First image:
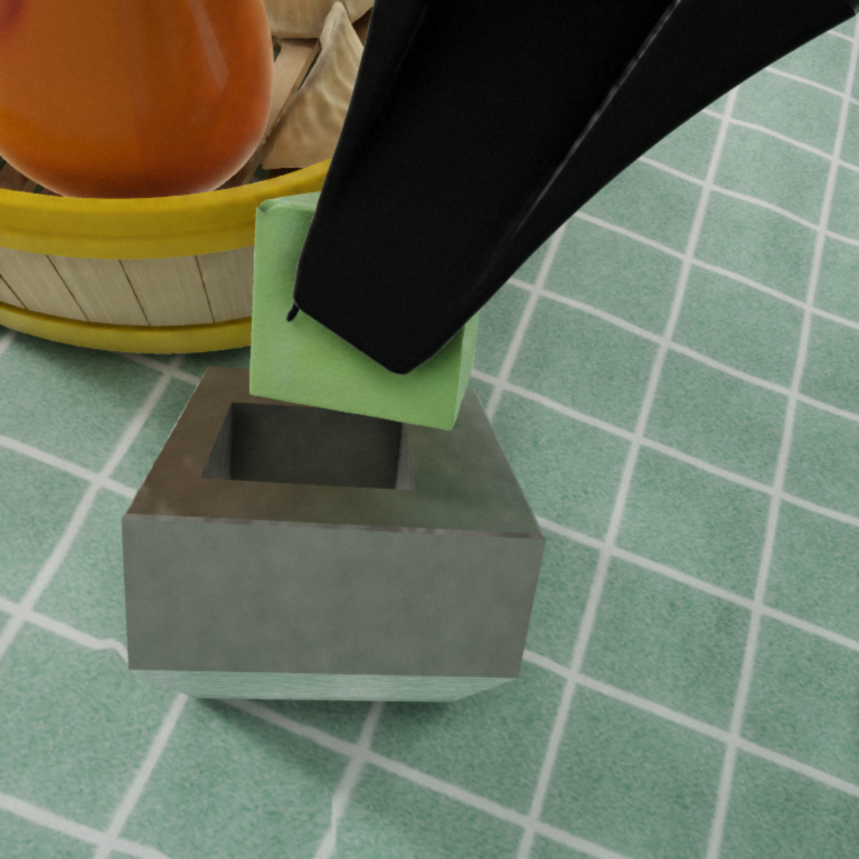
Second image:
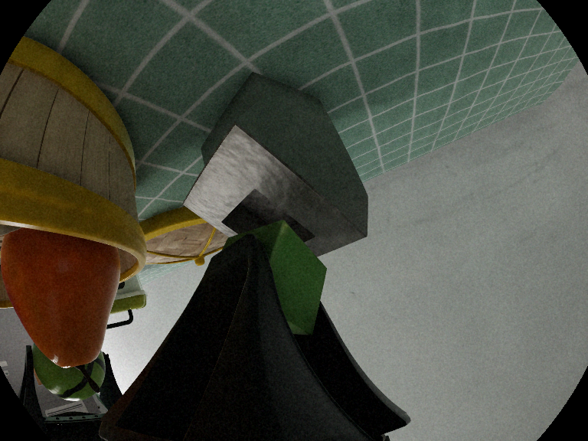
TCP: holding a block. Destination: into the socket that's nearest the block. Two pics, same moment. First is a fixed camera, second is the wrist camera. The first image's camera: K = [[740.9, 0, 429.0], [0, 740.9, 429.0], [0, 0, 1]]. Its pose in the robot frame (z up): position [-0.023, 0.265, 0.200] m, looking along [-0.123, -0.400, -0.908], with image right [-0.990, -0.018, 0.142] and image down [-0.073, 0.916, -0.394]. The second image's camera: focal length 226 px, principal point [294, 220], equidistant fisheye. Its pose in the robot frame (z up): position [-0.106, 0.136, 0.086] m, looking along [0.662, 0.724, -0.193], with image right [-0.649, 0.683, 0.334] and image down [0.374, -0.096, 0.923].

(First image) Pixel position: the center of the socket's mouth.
[315, 441]
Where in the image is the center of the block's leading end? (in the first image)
[371, 385]
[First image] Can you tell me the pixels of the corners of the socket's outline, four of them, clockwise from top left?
[231, 401], [403, 413], [417, 490], [199, 478]
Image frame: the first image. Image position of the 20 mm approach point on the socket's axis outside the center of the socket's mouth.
[321, 343]
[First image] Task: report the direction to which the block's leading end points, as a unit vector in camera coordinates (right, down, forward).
[-0.12, 0.93, 0.35]
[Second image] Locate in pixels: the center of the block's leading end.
[276, 252]
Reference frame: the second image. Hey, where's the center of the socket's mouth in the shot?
[264, 228]
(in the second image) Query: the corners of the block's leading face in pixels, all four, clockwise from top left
[227, 235], [284, 217], [328, 268], [271, 275]
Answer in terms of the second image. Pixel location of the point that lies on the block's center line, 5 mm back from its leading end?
[273, 261]
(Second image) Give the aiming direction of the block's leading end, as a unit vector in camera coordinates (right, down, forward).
[0.25, -0.71, 0.65]
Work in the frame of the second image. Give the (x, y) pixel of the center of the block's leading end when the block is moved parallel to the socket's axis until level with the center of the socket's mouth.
[285, 228]
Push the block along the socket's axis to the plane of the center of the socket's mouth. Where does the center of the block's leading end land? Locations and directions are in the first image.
[365, 456]
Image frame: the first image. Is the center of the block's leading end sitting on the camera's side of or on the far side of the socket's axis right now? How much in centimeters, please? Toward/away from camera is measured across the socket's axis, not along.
Camera's side, 0.57 cm
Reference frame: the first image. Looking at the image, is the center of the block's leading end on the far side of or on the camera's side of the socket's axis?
Camera's side
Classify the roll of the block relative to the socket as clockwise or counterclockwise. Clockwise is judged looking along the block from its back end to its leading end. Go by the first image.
Clockwise
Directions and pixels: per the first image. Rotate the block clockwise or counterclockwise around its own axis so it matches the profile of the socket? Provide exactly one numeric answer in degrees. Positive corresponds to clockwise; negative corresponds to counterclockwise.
-14
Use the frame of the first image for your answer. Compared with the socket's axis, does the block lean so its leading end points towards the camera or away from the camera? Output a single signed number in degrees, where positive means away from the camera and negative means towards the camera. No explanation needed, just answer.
-1
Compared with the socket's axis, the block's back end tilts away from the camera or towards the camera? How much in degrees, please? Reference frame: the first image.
Away, 1°
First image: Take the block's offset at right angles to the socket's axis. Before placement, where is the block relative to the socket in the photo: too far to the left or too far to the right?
It's too far to the right.
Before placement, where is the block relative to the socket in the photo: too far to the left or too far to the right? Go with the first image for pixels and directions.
It's too far to the right.
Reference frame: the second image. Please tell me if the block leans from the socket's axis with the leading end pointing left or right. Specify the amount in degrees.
Right, 1°
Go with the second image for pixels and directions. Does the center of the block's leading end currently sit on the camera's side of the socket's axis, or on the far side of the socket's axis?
Camera's side
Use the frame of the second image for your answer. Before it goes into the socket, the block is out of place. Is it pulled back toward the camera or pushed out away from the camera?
Pulled back
